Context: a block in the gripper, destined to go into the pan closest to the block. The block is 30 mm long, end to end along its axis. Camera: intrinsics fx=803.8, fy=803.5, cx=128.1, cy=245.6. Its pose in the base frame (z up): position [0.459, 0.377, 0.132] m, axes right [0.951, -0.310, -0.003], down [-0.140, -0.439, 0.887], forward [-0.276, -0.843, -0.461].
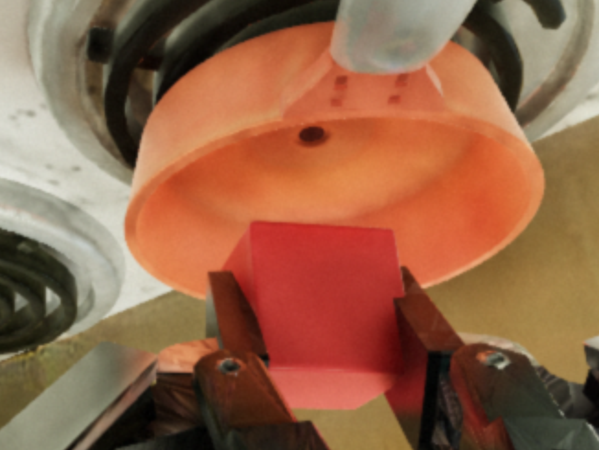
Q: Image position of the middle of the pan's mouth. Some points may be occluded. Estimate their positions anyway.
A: [325, 227]
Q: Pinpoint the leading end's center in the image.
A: [299, 252]
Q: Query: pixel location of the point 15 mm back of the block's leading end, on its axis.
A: [306, 320]
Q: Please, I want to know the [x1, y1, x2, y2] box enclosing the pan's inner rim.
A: [138, 116, 529, 301]
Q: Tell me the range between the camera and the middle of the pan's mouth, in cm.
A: 18.4 cm
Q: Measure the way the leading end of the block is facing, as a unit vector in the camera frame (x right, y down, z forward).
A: [-0.01, -0.91, 0.42]
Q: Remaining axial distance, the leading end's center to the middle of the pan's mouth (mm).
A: 9.0 mm
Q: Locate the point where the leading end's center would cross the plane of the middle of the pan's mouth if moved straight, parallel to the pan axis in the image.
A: [295, 215]
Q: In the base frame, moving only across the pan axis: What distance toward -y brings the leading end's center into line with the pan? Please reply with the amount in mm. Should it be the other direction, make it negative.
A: 7.5
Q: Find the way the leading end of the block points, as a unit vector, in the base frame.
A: [0.00, 0.05, -1.00]
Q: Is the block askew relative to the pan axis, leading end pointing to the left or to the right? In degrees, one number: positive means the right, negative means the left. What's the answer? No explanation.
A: 0
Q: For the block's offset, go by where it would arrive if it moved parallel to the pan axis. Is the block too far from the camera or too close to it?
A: Too close to the camera, by 7.1 mm.
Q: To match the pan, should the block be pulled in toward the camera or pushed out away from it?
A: Pushed out
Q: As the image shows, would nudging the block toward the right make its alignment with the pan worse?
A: No
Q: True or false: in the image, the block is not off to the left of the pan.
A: False
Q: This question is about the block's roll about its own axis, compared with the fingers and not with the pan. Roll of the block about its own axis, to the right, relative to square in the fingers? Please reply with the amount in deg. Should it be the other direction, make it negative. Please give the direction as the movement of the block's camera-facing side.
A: 10
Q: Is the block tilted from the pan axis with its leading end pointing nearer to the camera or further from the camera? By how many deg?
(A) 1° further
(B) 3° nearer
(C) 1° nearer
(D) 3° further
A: B
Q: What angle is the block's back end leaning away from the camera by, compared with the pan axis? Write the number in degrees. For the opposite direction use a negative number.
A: 3
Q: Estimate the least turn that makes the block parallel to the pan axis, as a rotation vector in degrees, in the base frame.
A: [-3, 0, 0]
